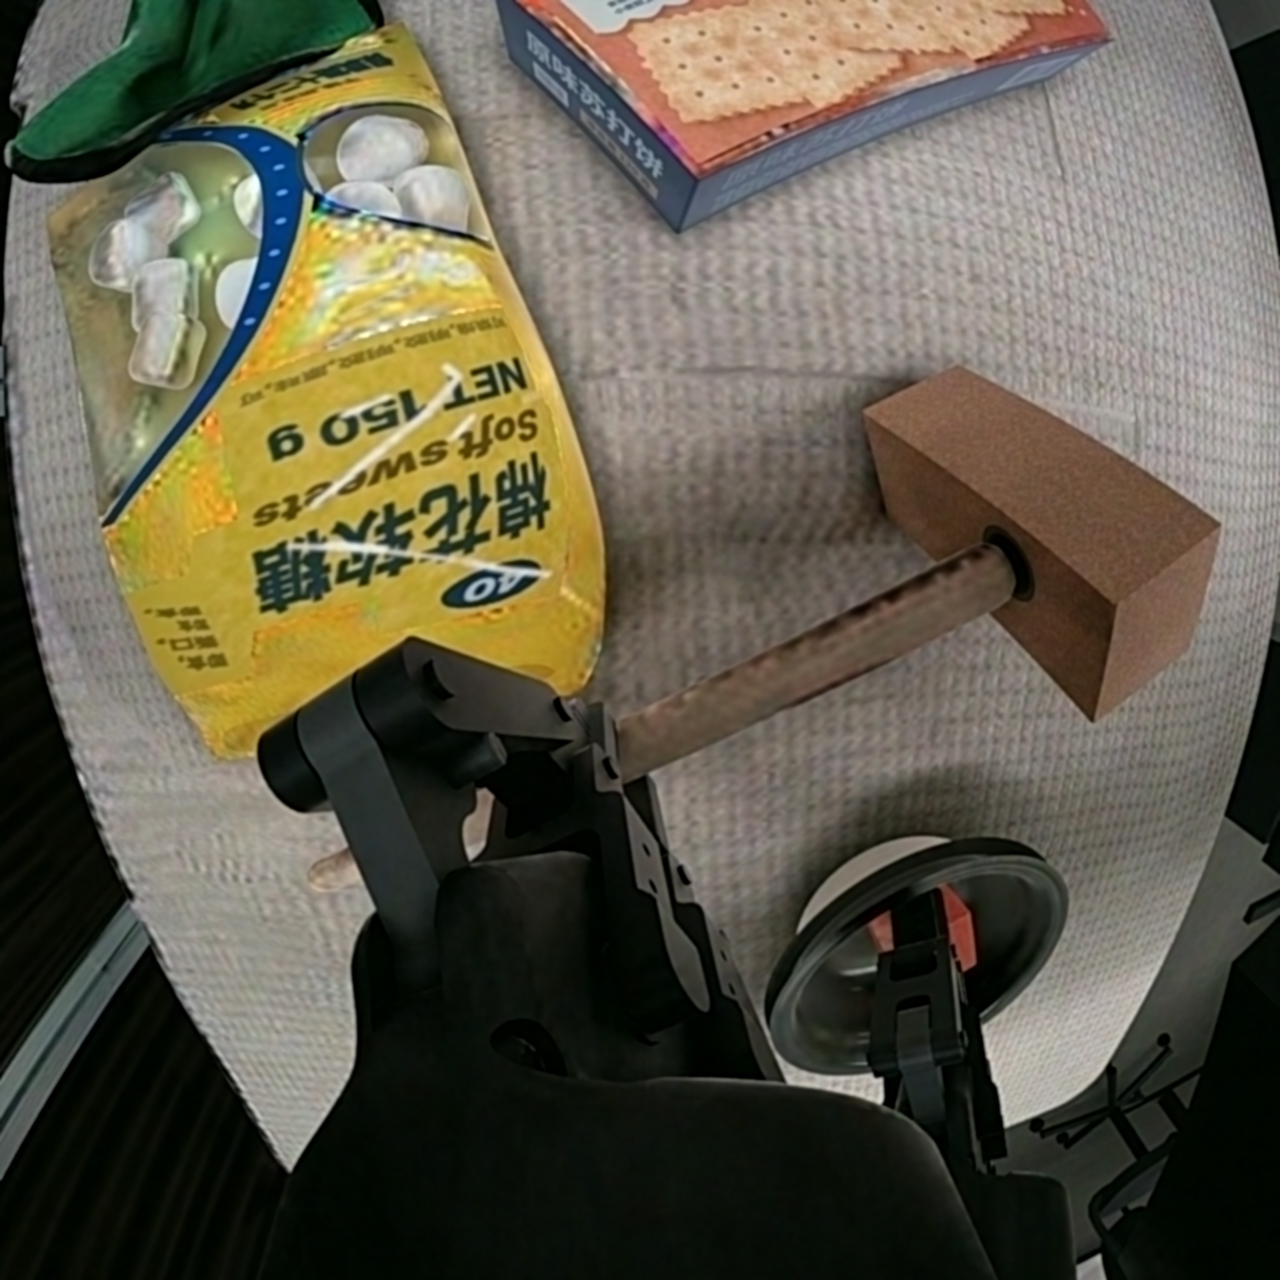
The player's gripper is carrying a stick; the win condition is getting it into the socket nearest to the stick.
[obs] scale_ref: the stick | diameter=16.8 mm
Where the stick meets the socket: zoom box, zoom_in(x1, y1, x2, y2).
zoom_in(820, 420, 1170, 770)
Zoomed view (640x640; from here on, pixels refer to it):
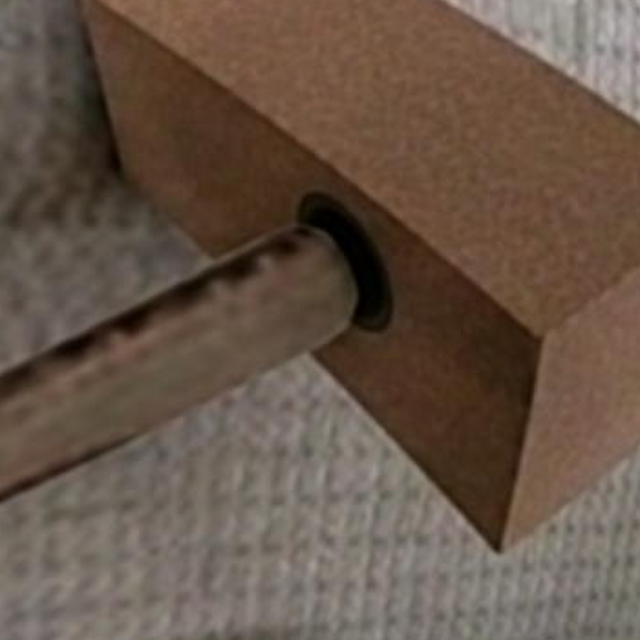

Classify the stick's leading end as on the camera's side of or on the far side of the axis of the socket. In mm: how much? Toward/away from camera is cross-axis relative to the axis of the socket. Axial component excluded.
0.4 mm to the far side

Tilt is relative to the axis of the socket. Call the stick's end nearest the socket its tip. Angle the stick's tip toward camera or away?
away

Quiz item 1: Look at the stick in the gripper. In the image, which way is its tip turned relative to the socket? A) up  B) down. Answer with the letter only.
B

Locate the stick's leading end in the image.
[336, 267]

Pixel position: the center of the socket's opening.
[344, 263]

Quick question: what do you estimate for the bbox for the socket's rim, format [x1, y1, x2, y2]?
[306, 206, 383, 319]

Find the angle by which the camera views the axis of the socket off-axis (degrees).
63

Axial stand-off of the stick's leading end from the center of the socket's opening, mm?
1.2 mm

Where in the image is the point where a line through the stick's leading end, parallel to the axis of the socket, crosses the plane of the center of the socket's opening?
[342, 263]

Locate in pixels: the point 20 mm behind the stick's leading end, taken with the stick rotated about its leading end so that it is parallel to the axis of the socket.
[225, 334]

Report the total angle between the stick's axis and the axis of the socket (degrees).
8
